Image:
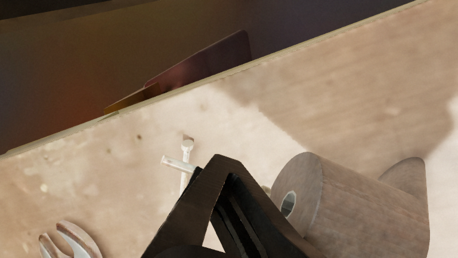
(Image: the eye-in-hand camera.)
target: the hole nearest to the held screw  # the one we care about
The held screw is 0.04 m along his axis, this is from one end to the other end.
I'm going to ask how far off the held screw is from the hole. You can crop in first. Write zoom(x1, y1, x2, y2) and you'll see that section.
zoom(240, 150, 340, 250)
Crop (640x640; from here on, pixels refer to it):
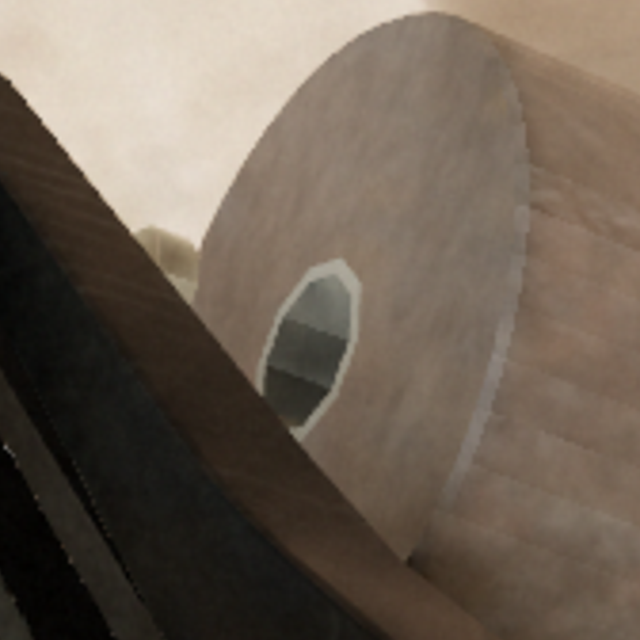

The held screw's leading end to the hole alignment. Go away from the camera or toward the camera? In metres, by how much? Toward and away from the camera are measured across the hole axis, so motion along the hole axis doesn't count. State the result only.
Away, 0.0057 m

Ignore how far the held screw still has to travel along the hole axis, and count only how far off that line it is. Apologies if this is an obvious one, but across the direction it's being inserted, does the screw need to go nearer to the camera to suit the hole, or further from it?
further
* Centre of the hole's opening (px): [306, 352]
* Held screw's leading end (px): [174, 294]
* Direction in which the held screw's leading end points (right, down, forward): [0.91, 0.35, 0.25]
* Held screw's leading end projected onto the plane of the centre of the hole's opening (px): [348, 361]
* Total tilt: 2 degrees
